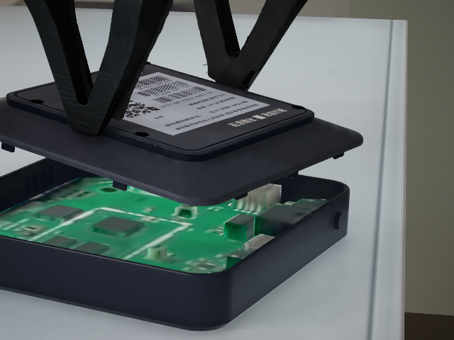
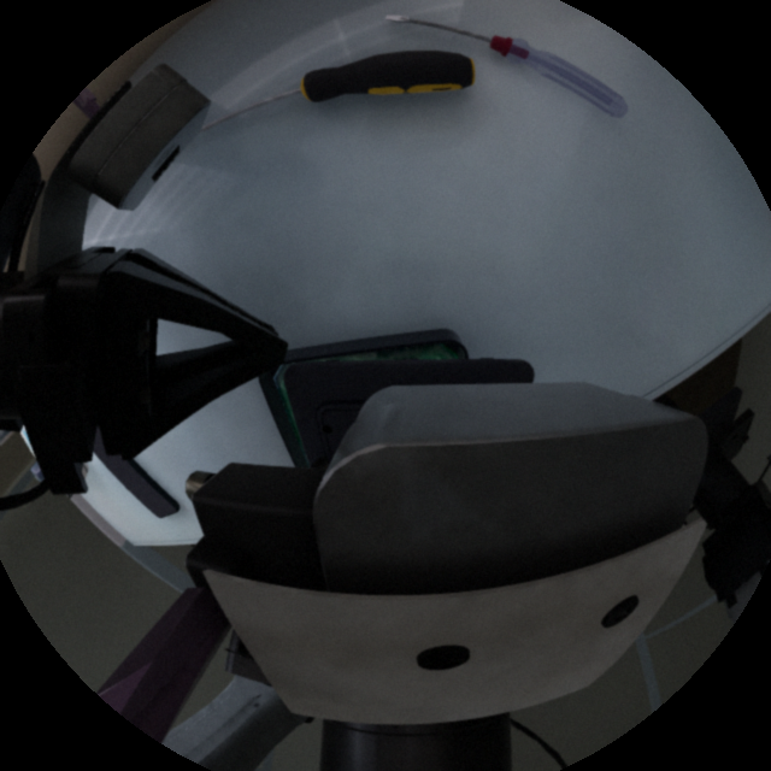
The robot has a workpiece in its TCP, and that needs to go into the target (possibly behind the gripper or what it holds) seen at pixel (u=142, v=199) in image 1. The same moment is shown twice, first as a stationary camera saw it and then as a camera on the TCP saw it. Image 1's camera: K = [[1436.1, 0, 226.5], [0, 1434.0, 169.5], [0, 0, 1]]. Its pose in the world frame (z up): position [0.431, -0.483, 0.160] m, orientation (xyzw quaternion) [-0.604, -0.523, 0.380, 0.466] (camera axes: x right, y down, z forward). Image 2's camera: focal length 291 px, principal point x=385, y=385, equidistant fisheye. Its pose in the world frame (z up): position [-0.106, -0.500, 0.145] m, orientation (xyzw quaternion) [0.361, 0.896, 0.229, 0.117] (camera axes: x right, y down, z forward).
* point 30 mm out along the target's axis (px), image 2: x=367, y=479

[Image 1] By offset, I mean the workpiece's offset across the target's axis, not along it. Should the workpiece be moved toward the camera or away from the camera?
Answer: toward the camera
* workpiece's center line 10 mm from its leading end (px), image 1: x=163, y=109
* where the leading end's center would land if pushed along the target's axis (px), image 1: x=159, y=181

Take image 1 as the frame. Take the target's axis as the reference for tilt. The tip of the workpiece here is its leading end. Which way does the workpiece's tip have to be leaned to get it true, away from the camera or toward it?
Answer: Toward

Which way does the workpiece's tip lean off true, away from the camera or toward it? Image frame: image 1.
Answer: Away

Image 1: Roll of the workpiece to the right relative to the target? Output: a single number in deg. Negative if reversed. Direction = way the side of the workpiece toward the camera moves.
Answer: -6.8
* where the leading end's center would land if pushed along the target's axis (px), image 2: x=408, y=429
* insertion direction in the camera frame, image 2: [0.04, -0.49, 0.87]

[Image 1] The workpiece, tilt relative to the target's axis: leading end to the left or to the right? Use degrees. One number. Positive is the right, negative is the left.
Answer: -4.9
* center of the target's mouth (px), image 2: x=372, y=440
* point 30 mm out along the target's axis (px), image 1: x=143, y=111
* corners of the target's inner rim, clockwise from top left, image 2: x=255, y=368, x=465, y=340, x=465, y=491, x=313, y=500
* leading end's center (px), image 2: x=409, y=448
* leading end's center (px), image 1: x=160, y=137

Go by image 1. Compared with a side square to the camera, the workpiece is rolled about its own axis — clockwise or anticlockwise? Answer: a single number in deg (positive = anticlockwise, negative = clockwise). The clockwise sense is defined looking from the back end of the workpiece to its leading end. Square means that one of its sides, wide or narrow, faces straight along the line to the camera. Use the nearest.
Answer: -33.9
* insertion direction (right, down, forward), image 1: [-0.03, 0.96, 0.28]
